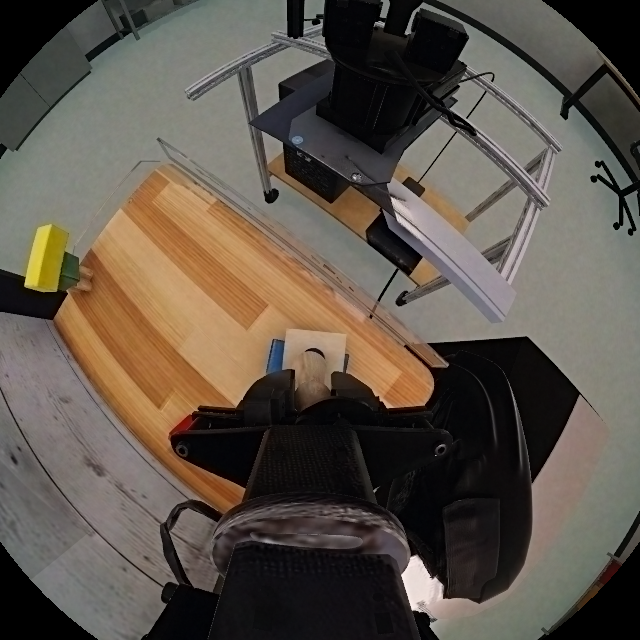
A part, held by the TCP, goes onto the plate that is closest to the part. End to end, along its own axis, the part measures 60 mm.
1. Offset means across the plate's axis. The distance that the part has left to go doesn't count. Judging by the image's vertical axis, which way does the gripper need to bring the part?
Up
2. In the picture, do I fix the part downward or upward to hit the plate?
Fix it upward in the picture.
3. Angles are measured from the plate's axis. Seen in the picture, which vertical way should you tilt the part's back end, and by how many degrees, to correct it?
Up, 15°
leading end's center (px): (309, 367)
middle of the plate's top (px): (313, 360)
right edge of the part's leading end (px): (326, 367)
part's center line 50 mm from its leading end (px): (312, 399)
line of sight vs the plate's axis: 3°
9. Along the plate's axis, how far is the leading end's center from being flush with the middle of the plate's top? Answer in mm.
Unclear from nearly end-on: roughly 0 to 16 mm. A side view would help.
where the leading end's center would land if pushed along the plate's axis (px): (309, 366)
